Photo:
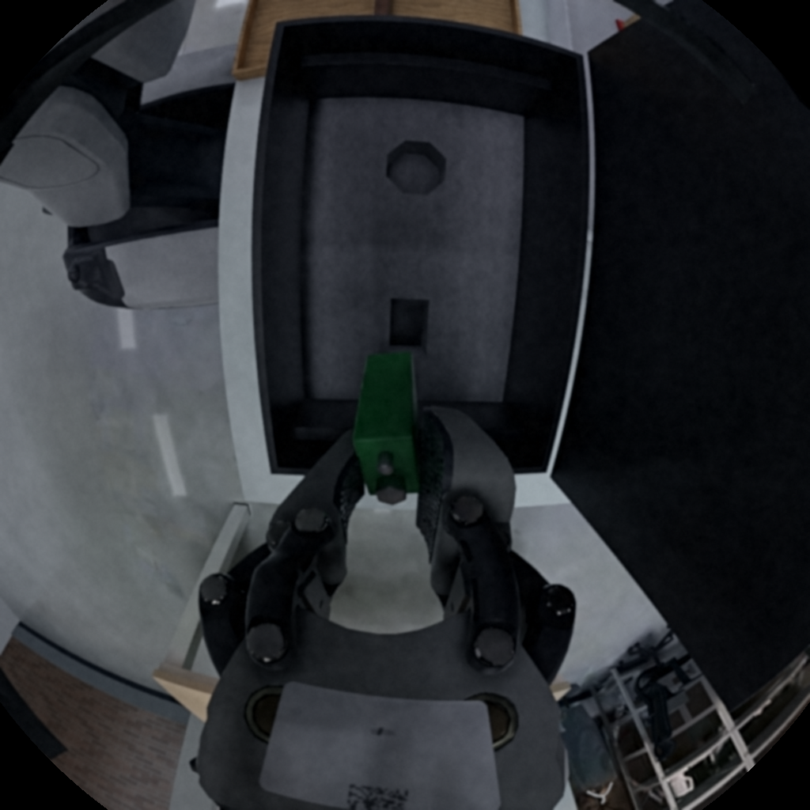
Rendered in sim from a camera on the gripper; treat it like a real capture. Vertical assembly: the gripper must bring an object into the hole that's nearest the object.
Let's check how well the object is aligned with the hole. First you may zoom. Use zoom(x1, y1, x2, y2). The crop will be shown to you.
zoom(230, 210, 550, 530)
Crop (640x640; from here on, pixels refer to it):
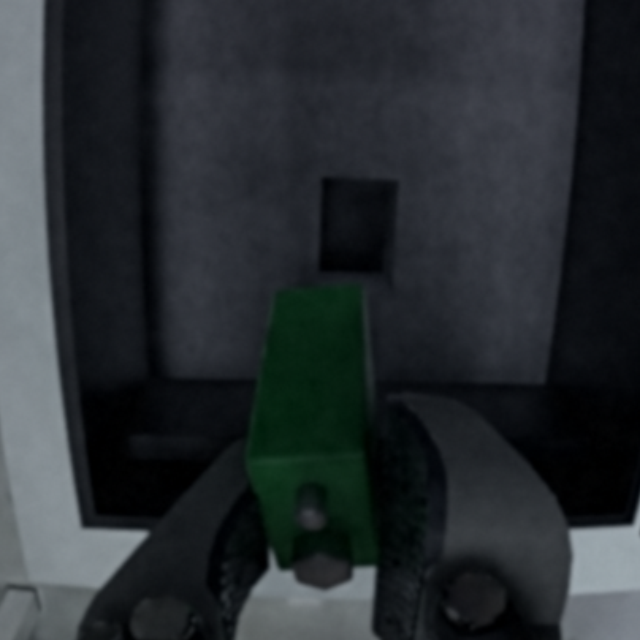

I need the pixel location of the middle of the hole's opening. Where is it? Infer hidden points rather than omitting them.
(357, 235)

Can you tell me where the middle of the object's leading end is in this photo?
(326, 343)

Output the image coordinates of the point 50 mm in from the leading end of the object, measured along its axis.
(317, 521)

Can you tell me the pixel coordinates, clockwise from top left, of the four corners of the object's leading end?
(272, 288), (363, 280), (375, 392), (293, 398)

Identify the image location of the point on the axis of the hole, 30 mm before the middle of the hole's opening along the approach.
(367, 257)

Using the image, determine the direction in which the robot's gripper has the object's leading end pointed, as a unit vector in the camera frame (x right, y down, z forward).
[0.00, -0.64, 0.77]

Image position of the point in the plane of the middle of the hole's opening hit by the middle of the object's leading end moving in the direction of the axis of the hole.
(320, 291)

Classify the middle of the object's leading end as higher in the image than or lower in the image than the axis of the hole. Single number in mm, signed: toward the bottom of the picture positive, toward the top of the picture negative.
+16

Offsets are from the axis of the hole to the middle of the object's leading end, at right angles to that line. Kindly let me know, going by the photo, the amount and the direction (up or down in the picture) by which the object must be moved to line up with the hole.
Up, 16 mm

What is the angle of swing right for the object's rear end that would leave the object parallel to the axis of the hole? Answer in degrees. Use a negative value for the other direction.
+4

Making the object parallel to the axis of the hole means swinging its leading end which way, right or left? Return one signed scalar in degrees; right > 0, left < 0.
-4

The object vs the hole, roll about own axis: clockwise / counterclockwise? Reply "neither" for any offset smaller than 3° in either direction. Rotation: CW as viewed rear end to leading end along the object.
counterclockwise

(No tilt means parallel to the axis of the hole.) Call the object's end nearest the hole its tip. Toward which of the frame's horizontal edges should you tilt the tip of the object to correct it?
Toward the bottom edge

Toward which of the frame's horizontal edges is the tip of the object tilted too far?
Toward the top edge

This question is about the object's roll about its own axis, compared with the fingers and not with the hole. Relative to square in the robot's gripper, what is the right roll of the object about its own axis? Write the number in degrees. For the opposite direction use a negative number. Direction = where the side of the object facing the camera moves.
-7
